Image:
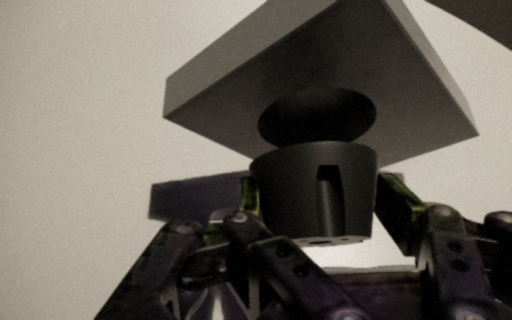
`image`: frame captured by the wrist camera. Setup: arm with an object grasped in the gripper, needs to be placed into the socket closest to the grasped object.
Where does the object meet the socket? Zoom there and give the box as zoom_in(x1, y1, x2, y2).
zoom_in(130, 0, 430, 300)
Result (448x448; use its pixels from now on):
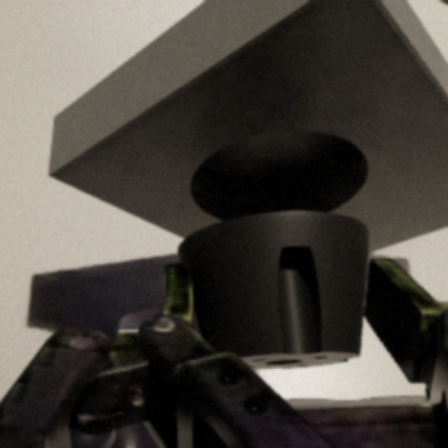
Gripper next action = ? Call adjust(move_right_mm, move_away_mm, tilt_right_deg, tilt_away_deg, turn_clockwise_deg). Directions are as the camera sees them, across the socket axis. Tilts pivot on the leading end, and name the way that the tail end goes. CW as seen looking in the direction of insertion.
adjust(4.6, 8.5, 1, -7, 0)
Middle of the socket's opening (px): (277, 185)
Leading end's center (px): (271, 246)
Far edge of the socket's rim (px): (281, 225)
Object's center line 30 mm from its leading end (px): (280, 337)
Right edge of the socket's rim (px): (367, 173)
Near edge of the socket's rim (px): (272, 132)
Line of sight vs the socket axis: 58°
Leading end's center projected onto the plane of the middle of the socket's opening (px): (263, 174)
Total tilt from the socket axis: 7°
